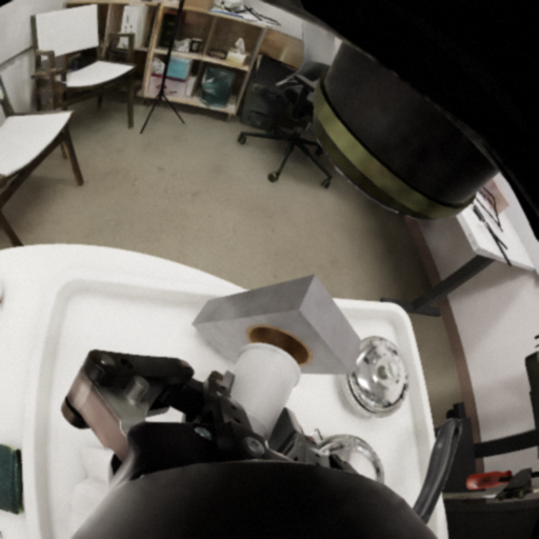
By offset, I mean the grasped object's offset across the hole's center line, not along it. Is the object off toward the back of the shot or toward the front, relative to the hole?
Toward the front
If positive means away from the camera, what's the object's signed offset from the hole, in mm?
-2.9 mm
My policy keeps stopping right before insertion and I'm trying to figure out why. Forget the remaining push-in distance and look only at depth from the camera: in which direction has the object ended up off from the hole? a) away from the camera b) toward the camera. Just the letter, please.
b
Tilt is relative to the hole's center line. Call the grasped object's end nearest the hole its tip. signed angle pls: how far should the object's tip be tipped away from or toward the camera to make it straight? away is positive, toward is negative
-17°
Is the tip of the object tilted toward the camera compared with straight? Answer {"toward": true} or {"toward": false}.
{"toward": false}
